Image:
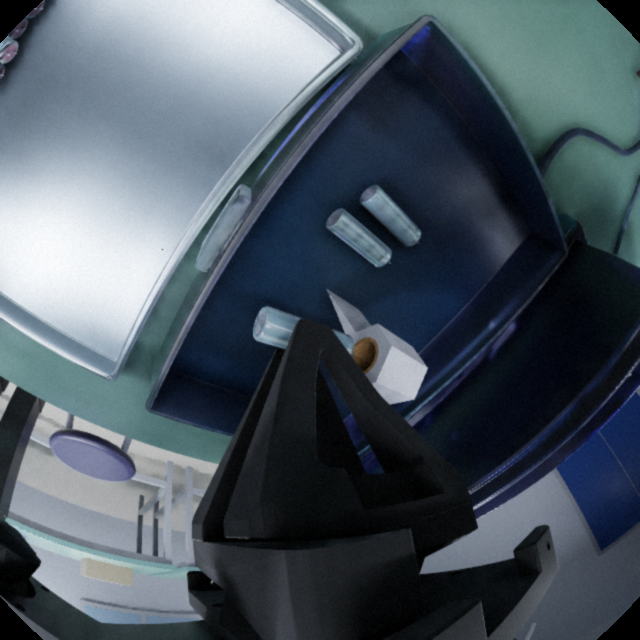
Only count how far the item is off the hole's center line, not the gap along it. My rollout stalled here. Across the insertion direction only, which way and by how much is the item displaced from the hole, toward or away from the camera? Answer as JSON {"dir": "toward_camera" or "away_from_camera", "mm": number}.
{"dir": "away_from_camera", "mm": 1.9}
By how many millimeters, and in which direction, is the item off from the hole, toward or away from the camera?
1.9 mm away from the camera
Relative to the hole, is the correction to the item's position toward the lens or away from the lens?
Toward the lens
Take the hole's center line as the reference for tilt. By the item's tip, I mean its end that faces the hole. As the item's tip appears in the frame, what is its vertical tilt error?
Tip tilted up
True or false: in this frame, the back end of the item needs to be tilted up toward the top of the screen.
True
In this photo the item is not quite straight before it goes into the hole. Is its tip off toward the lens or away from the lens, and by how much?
Toward the lens, 2.9°
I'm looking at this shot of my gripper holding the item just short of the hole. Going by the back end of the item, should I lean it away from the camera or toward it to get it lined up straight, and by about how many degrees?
Toward the camera, 2.9°
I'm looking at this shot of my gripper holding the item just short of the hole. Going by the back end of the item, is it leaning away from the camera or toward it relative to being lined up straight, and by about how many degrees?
Away from the camera, 2.9°
